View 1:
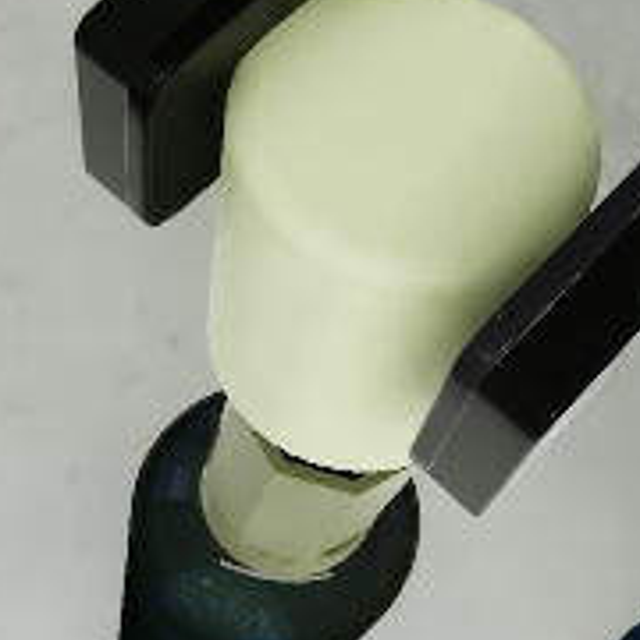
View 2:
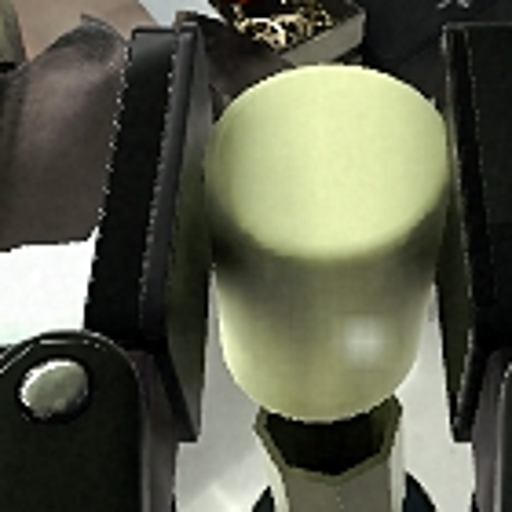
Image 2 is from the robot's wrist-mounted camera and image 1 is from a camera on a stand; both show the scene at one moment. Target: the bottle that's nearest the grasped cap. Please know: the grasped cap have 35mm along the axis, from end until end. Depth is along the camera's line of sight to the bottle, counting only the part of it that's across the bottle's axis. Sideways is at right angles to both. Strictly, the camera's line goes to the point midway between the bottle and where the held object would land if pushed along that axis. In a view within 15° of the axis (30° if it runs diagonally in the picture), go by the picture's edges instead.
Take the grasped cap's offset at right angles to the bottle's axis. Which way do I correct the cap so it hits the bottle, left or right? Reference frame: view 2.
left
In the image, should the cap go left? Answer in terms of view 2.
Yes
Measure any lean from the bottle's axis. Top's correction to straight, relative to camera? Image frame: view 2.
2.5° away from the camera.
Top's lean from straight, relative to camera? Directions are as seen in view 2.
2.5° toward the camera.
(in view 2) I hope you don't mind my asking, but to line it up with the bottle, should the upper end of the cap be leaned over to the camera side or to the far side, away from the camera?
Far side
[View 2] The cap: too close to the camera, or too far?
Too far
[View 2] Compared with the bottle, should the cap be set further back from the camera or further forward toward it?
Further forward
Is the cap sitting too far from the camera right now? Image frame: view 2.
Yes
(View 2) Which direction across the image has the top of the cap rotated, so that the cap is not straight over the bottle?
Right
